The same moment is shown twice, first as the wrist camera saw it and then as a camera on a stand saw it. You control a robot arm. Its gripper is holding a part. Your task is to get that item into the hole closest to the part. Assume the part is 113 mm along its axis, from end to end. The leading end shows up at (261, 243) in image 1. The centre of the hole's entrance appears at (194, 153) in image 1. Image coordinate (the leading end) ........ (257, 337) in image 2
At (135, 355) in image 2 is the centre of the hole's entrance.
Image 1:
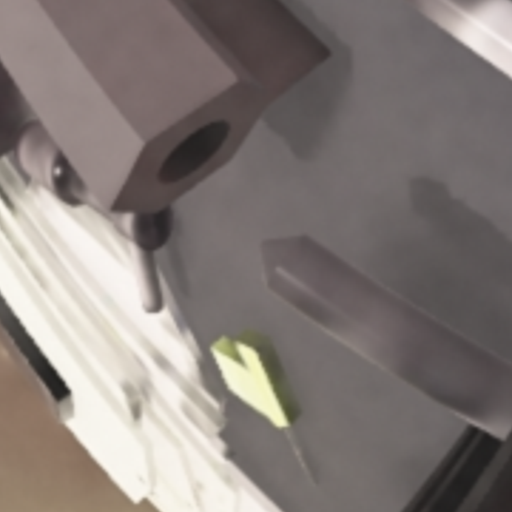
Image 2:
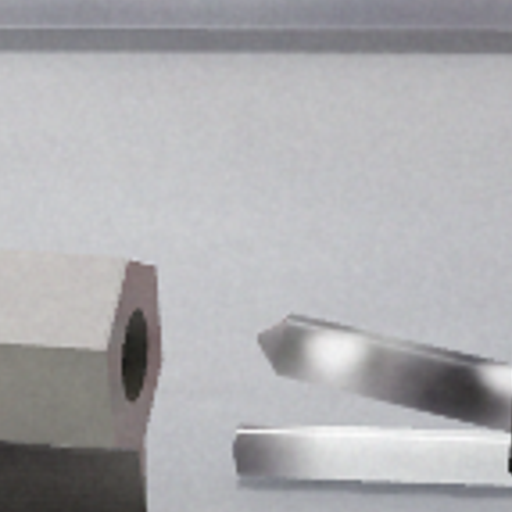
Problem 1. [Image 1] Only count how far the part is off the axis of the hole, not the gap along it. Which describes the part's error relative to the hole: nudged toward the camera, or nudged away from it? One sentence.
It's nudged toward the camera.
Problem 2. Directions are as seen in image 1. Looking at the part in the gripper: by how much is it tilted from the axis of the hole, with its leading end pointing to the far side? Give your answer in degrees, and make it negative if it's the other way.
-2
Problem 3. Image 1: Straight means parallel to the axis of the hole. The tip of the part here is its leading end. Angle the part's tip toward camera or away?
away
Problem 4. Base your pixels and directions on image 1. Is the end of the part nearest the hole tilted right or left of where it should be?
left
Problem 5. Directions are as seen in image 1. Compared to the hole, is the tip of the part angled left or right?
Left.
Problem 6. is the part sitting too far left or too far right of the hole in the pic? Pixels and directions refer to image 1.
too far left
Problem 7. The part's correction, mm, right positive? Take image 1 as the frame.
1.2 mm
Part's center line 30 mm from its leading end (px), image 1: (487, 390)
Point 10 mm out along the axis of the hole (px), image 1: (247, 213)
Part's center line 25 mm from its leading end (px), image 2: (461, 386)
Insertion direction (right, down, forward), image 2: [-0.96, -0.06, 0.28]
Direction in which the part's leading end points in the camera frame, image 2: [-0.96, -0.23, 0.17]
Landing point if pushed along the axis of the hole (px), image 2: (140, 329)
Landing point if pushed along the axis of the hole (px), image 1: (180, 151)
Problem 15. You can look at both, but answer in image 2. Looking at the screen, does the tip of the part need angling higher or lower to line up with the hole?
Lower
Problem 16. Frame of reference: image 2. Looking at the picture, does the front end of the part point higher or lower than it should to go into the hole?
higher
